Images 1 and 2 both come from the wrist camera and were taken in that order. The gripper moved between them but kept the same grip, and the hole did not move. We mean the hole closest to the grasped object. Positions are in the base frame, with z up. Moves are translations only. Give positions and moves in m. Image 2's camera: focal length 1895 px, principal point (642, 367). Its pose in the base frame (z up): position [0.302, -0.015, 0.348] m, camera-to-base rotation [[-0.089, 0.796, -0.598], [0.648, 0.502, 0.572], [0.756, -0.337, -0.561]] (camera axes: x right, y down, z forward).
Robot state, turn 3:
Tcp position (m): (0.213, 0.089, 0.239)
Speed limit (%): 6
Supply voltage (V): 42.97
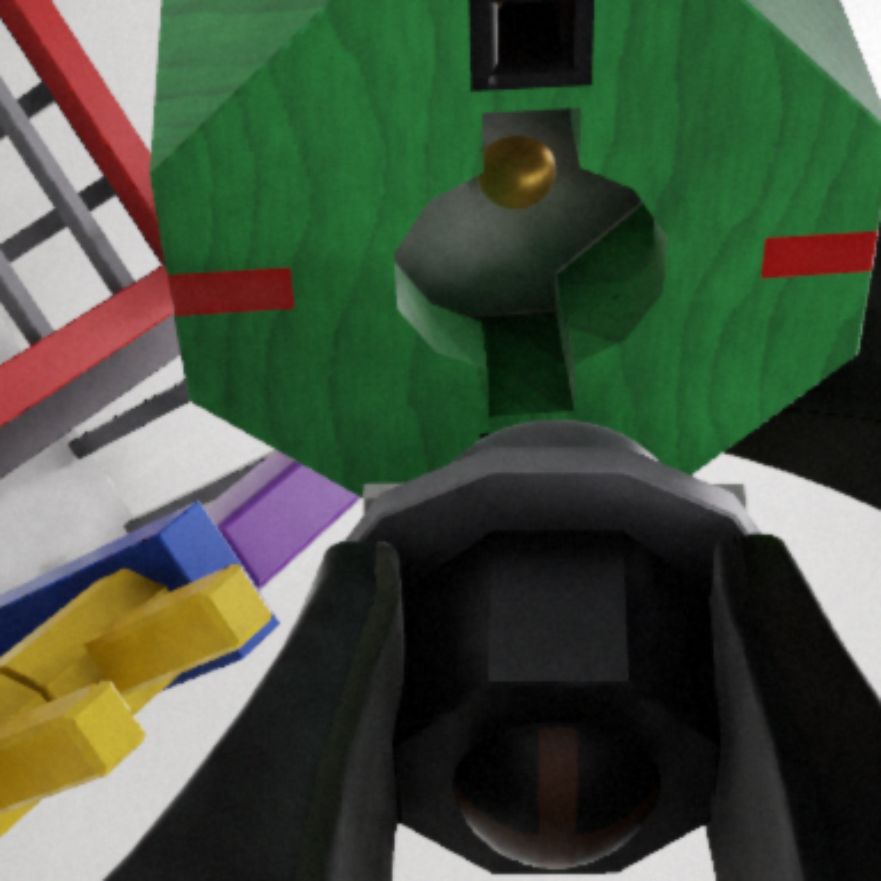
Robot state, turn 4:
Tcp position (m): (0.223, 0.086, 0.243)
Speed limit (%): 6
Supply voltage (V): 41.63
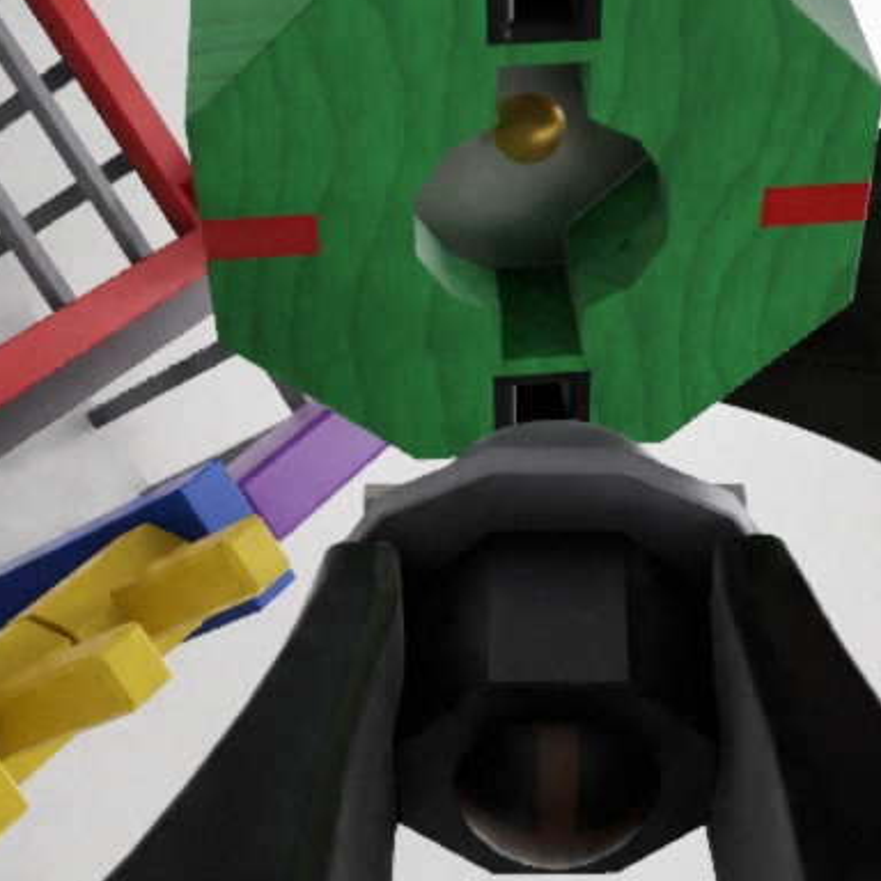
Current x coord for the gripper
0.223 m
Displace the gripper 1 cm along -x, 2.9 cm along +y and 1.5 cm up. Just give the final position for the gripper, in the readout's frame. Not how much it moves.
(0.213, 0.115, 0.258)
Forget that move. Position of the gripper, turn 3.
(0.213, 0.089, 0.239)
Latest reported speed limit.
6%
